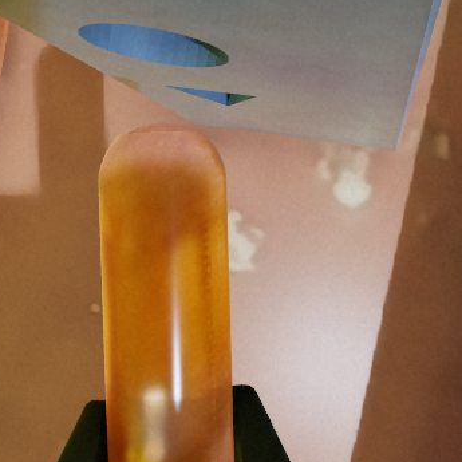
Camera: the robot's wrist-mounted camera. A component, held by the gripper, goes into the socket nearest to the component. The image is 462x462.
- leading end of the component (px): (160, 121)
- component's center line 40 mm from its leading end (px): (169, 386)
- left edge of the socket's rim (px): (78, 33)
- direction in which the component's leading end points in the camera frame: [-0.03, -0.99, -0.12]
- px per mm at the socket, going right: 6.8
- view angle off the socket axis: 78°
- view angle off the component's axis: 84°
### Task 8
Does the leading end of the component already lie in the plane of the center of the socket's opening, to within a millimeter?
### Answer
no
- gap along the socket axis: 11 mm
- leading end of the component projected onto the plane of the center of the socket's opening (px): (172, 47)
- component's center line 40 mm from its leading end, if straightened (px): (117, 383)
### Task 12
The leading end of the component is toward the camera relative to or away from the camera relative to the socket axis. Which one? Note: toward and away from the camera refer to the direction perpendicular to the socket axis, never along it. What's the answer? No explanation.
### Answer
toward
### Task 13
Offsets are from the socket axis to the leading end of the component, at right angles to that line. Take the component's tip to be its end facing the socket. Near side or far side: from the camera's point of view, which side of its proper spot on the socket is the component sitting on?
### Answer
Near side
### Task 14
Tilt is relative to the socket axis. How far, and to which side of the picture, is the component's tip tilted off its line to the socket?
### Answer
11° to the left
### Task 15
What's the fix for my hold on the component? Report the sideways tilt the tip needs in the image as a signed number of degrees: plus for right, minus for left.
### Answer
11°
